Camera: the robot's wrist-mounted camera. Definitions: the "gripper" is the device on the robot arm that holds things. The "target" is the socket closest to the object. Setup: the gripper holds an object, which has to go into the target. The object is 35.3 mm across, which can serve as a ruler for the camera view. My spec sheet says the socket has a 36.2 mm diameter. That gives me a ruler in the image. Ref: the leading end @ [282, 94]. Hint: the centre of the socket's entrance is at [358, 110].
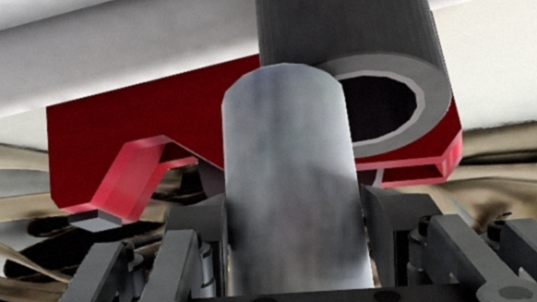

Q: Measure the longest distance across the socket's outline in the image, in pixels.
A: 118 px
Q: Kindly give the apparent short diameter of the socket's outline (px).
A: 64 px
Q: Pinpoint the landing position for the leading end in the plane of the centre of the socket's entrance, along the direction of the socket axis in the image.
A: [281, 88]
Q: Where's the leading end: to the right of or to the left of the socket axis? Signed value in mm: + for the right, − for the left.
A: -22
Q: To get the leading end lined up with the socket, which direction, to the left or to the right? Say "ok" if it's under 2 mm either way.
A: Right
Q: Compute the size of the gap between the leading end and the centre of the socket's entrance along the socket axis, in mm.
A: 2 mm
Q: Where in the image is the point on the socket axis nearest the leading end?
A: [359, 117]
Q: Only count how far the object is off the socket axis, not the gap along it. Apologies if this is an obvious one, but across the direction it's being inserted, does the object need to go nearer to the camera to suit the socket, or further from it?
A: further
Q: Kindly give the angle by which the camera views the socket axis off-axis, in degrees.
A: 57.0 degrees
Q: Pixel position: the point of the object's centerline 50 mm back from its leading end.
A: [299, 257]
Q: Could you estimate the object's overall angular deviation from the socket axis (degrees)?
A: 1.5 degrees
